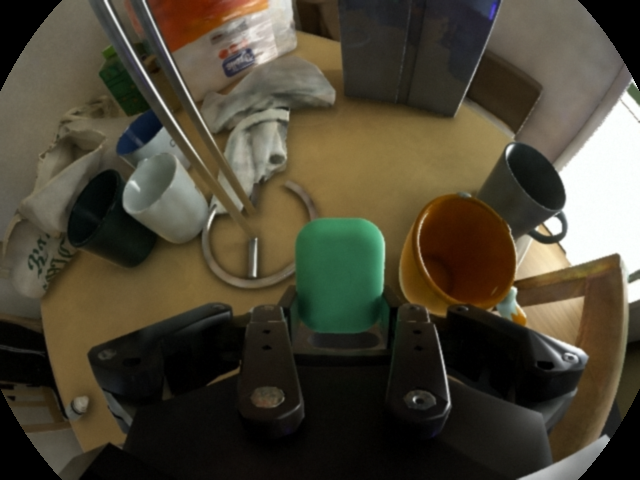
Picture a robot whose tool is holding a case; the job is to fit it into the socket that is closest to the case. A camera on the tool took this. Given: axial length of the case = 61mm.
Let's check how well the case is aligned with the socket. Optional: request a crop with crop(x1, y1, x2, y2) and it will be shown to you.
crop(140, 170, 420, 450)
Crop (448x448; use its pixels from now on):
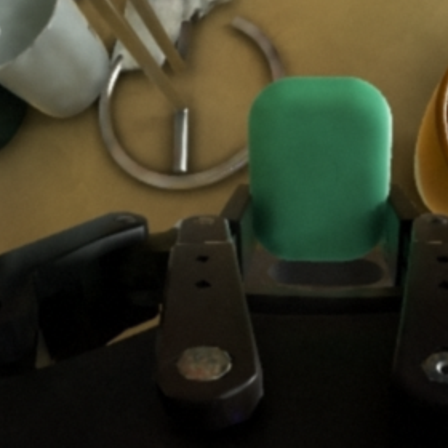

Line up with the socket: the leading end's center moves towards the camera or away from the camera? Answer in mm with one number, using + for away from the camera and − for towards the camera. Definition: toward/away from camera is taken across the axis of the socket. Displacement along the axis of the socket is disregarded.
25.7

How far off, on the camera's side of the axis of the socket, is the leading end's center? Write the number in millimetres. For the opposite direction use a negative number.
25.7

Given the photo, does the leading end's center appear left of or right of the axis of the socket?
Left

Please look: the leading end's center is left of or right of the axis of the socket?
Left

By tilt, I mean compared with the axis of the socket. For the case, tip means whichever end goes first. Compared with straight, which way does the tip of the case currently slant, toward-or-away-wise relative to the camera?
Away from the camera

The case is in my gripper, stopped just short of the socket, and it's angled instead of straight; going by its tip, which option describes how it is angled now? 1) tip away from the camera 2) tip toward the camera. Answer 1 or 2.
1
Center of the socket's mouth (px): [326, 271]
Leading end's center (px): [318, 257]
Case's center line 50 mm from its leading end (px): [319, 110]
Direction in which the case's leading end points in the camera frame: [0.01, 0.99, 0.11]
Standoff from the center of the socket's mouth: 18.8 mm
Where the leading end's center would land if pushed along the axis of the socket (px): [316, 303]
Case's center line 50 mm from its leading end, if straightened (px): [320, 110]
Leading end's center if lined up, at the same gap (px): [327, 230]
